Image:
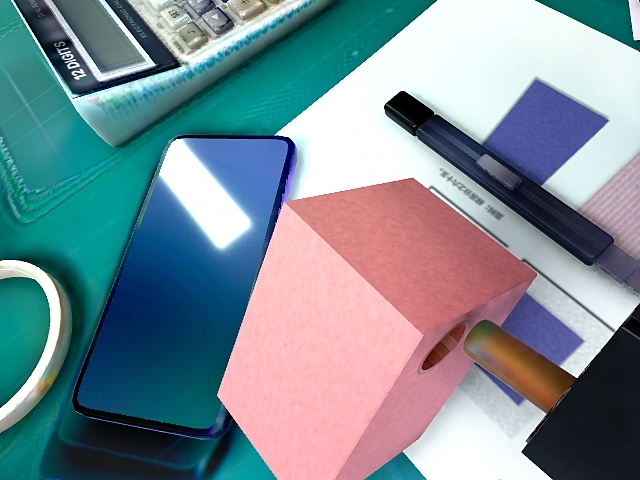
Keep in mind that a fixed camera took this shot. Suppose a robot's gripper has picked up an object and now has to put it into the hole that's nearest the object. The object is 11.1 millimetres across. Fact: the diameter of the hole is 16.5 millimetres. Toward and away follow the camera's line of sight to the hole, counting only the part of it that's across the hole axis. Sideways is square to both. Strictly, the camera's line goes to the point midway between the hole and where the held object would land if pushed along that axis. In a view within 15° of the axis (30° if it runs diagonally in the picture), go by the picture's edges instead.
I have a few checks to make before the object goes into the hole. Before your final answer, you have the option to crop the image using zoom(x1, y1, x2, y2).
zoom(390, 230, 580, 420)
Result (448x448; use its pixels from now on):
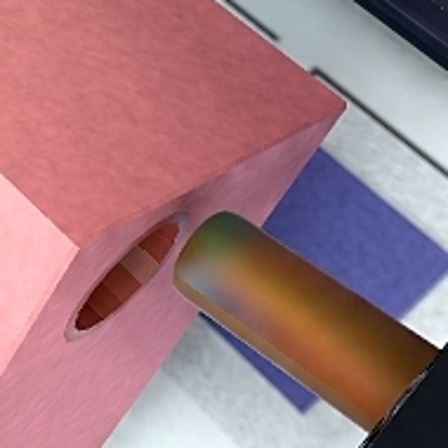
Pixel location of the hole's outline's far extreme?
(140, 287)
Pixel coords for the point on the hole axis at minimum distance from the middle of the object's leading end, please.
(147, 296)
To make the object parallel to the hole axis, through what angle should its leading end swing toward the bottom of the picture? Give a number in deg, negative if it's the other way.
-7
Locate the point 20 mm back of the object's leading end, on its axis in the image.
(356, 358)
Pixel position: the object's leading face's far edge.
(206, 256)
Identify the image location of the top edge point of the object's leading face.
(225, 206)
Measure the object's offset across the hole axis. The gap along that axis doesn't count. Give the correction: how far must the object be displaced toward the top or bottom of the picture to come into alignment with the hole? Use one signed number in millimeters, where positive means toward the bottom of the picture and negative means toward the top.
+7.9 mm
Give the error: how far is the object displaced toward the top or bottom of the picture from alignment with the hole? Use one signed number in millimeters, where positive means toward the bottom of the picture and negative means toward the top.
-7.9 mm
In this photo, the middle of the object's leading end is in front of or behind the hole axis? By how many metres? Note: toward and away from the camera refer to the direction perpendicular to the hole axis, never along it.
Behind, 0.0004 m
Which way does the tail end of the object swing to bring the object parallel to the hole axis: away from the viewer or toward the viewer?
Away
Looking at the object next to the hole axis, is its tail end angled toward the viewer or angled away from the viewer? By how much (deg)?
Toward, 5°
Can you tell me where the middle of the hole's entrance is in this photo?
(127, 277)
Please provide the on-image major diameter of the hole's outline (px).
148 px
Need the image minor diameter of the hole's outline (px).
34 px
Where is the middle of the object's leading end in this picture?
(196, 245)
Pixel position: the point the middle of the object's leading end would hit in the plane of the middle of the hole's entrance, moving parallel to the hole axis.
(175, 227)
